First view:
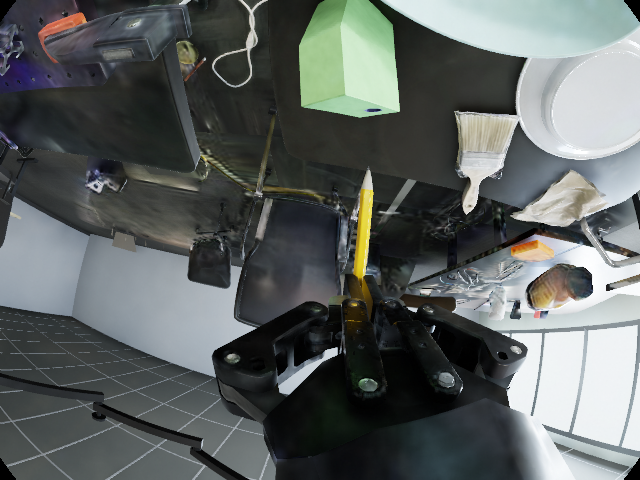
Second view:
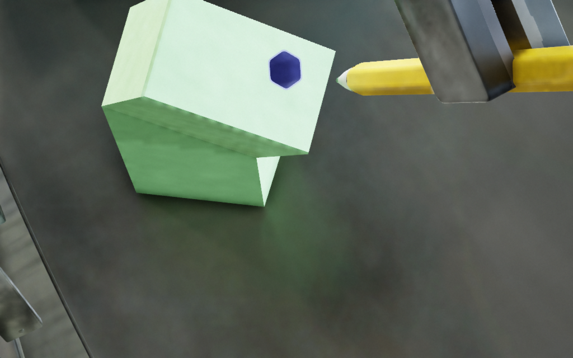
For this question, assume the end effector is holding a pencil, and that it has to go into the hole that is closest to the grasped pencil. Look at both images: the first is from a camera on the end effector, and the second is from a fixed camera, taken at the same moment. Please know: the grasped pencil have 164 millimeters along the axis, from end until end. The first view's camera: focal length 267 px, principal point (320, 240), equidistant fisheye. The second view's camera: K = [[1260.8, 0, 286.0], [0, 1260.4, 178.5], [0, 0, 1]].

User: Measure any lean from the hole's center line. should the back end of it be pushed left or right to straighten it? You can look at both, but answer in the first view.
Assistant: right
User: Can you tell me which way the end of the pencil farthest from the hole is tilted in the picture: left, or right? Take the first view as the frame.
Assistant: Left
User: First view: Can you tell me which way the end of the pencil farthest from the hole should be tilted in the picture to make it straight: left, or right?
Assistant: Right
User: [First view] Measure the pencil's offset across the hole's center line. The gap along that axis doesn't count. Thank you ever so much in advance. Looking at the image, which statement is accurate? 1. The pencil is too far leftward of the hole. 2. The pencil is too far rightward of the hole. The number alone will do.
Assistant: 1
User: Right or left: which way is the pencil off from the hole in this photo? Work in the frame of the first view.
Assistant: It's off to the left.
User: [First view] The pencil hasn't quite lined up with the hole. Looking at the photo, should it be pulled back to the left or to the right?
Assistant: It should be pulled back to the right.
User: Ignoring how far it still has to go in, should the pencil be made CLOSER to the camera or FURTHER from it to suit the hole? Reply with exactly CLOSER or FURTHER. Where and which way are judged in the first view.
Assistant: CLOSER
